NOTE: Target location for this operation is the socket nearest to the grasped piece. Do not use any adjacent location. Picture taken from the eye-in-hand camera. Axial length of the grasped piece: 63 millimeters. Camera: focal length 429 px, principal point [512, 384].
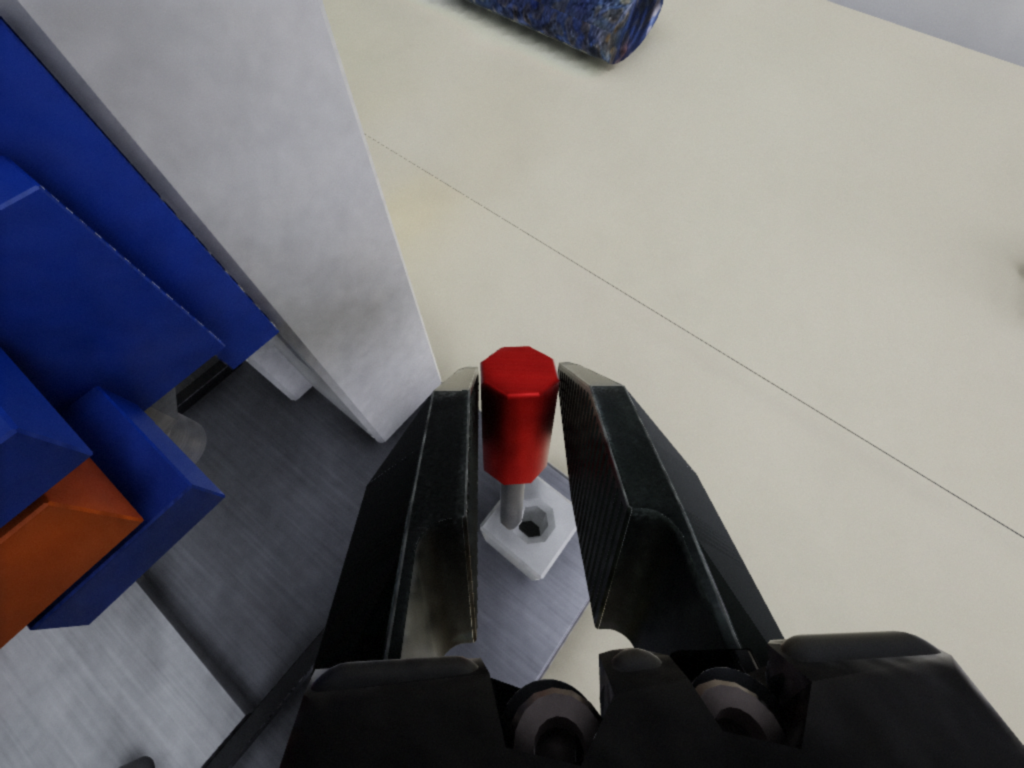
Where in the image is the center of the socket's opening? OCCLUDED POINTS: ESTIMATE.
[533, 520]
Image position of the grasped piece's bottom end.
[510, 526]
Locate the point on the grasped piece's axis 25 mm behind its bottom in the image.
[512, 478]
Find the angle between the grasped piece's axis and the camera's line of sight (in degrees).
28°
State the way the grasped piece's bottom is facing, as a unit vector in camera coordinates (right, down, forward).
[-0.03, 0.72, 0.69]
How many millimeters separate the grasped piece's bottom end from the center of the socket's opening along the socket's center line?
Hard to tell from nearly end-on: roughly 0 to 15 mm. A look from the side would help.
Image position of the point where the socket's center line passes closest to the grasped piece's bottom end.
[533, 518]
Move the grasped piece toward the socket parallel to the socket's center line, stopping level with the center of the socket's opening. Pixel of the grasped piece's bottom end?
[510, 527]
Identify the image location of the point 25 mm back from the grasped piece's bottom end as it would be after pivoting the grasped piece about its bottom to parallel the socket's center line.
[510, 513]
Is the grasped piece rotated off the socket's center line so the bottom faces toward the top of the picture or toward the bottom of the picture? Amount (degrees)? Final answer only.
Down, 21°
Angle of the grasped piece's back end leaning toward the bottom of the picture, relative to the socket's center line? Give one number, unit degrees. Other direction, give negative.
-21
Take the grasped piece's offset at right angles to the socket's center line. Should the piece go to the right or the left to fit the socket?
It should go to the right.
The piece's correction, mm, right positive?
7 mm
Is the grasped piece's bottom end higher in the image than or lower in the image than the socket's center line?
Lower
